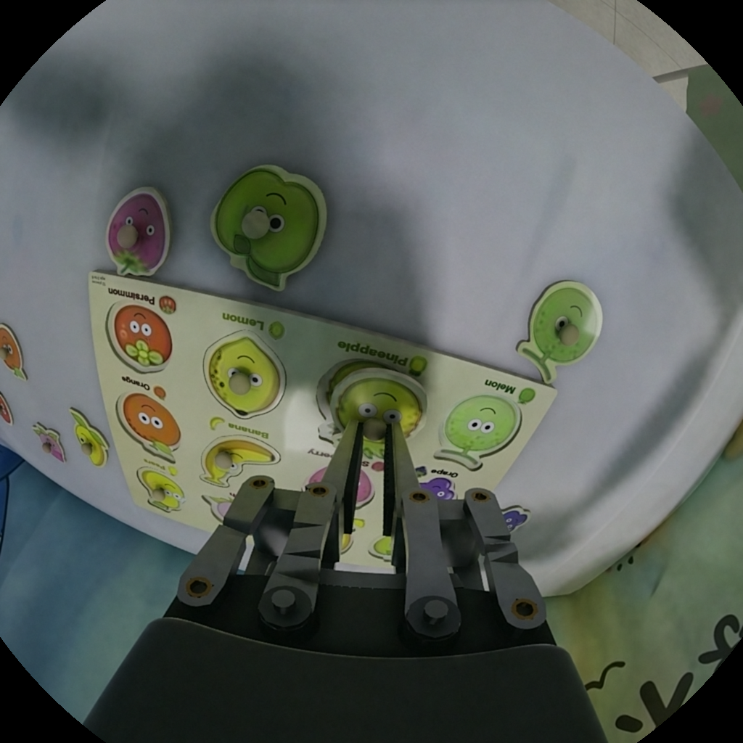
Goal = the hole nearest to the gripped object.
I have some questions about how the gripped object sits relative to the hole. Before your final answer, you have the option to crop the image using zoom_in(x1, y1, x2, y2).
zoom_in(230, 300, 460, 530)
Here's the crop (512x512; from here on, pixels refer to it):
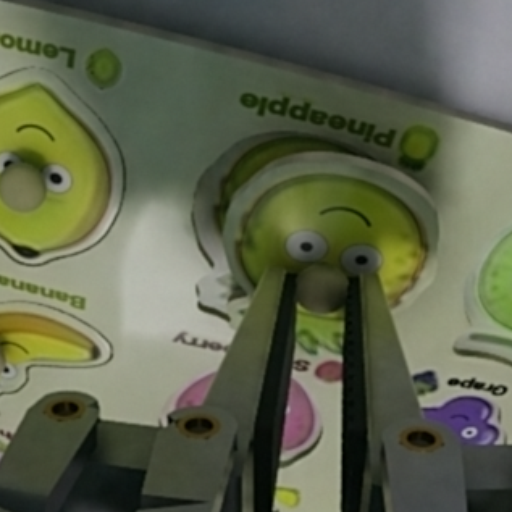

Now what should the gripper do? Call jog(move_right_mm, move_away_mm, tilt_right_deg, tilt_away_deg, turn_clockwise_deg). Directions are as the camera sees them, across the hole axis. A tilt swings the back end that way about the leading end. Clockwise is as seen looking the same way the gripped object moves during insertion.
jog(-9.2, 2.1, 4, -6, 0)
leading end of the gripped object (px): (325, 264)
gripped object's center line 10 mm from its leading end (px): (323, 293)
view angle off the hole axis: 35°
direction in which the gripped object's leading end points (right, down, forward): [0.06, -0.55, 0.83]
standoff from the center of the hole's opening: 9.8 mm
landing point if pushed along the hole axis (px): (324, 240)
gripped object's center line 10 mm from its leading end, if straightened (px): (326, 290)
